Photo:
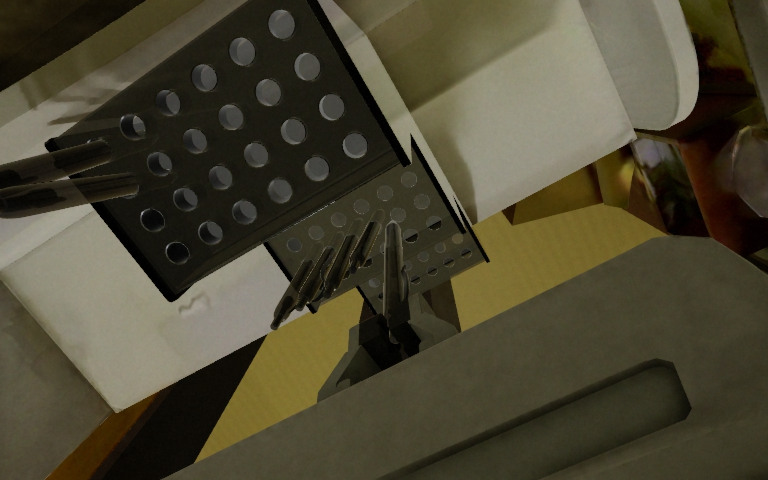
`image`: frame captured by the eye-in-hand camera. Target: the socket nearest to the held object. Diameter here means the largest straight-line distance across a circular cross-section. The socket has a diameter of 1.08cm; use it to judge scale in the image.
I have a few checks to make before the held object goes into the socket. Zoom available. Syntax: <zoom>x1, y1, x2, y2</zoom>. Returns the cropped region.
<zoom>360, 150, 460, 250</zoom>
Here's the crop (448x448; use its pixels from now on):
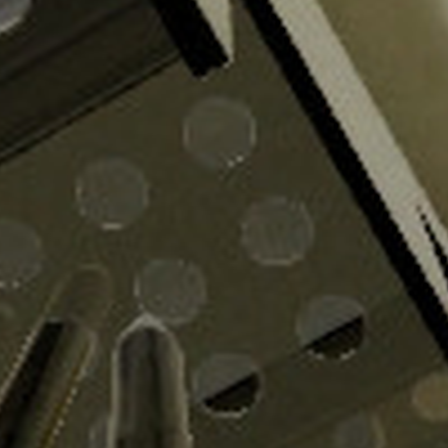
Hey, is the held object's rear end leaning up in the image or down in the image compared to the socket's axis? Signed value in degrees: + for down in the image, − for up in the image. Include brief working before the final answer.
Leading end at (146, 325)
30 mm back along its center line: (148, 395)
If it were straight, that would be at (139, 384)
The difference has a component of 10.9 px down in the image
At about 6.91 px/mm, that's 10.9 / 6.91 = 1.6 mm
Its rear end leans asin(1.6 / 30) = 3° that way, so its leading end points up in the image
Answer: 3
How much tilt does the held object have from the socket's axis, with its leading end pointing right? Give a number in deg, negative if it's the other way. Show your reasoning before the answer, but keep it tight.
Leading end at (146, 325)
30 mm back along its center line: (148, 395)
If it were straight, that would be at (139, 384)
The difference has a component of 9.1 px right
At about 7.24 px/mm, that's 9.1 / 7.24 = 1.3 mm
Its rear end leans asin(1.3 / 30) = 2° that way, so its leading end points left
Answer: -2
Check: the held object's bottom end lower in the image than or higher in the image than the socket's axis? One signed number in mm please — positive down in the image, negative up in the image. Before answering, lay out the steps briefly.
Leading end at (146, 325), socket at (170, 292)
Gap along the axis ≈ 34.4 mm
Pushed straight in, it lands at (153, 268)
Its miss has a component of 23.9 px up in the image
Scale that way ≈ 5.81 px/mm
Offset = 23.9 / 5.81 = 4.1 mm
Answer: -4.1
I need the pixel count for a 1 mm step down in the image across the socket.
5.8
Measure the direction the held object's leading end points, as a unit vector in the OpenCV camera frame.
[0.01, -0.36, 0.93]
